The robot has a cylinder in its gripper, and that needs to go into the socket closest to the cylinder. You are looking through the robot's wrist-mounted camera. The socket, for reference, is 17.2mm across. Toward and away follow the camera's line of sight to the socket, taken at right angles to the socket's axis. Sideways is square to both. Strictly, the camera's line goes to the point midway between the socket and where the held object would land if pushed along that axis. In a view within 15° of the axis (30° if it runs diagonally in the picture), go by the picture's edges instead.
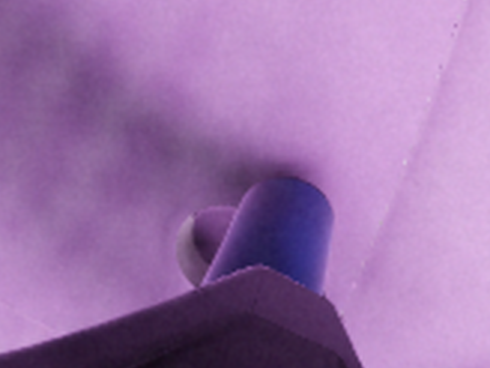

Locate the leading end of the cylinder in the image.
(286, 218)
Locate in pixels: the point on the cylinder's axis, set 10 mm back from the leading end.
(277, 248)
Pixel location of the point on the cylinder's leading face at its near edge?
(307, 180)
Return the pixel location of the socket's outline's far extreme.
(202, 291)
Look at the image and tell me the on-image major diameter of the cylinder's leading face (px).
96 px
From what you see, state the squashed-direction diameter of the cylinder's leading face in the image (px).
83 px
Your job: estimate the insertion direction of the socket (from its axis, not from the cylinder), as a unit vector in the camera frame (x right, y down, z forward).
[0.11, 0.06, 0.99]
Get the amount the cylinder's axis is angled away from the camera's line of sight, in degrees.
29°
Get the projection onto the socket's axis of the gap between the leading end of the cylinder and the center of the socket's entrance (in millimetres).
5.9 mm
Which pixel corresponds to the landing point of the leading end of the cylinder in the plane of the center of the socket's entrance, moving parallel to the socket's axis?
(289, 211)
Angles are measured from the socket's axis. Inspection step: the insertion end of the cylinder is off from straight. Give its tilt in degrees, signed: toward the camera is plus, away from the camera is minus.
16°
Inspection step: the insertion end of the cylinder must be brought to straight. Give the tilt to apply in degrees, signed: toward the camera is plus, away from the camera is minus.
-16°
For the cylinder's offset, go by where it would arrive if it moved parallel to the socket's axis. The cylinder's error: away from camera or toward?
Toward the camera.
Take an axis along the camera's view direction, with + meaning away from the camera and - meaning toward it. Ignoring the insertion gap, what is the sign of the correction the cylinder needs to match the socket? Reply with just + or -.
+
